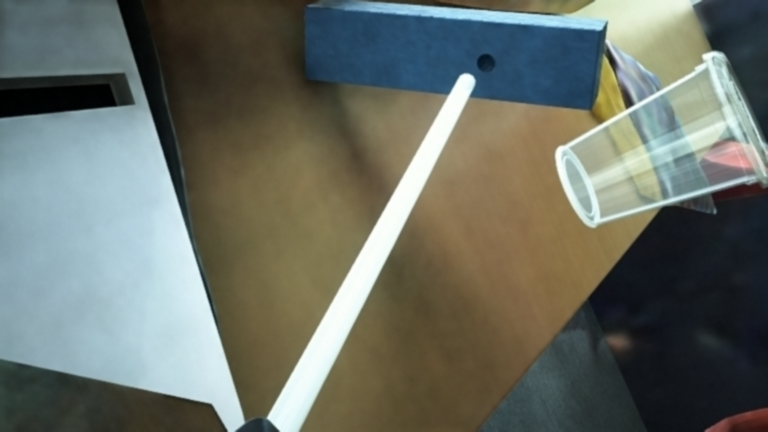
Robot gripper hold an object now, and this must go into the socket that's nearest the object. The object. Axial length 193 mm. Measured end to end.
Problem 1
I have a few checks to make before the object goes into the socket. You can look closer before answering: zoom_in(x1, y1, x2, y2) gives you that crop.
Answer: zoom_in(430, 30, 530, 130)
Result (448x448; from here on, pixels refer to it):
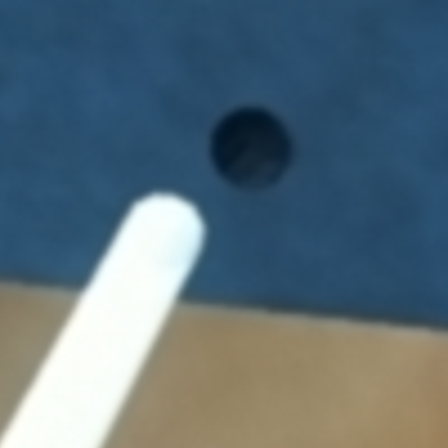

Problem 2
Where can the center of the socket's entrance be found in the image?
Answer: x=250, y=148

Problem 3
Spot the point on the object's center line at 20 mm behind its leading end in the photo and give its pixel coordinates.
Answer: x=106, y=340

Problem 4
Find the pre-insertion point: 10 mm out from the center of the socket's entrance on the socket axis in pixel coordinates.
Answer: x=221, y=174

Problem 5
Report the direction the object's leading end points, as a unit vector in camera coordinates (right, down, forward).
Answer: [0.28, -0.51, 0.81]

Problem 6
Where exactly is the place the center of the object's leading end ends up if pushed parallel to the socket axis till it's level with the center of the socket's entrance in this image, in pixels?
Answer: x=251, y=154

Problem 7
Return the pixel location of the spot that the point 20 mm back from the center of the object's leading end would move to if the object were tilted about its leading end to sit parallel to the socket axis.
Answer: x=92, y=297

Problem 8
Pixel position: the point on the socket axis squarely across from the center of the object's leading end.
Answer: x=163, y=226

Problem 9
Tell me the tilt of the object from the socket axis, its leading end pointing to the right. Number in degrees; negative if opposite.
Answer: -3

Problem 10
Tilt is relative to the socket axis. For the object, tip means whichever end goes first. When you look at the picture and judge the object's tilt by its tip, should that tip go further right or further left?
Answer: The tip should go further right.

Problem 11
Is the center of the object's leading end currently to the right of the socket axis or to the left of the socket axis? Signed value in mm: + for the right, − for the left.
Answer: 0.1

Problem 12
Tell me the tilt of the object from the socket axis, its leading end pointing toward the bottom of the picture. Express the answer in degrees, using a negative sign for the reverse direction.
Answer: -9

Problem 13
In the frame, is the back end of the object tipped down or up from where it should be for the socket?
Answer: down

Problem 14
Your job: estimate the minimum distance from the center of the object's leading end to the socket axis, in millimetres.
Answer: 0.5 mm
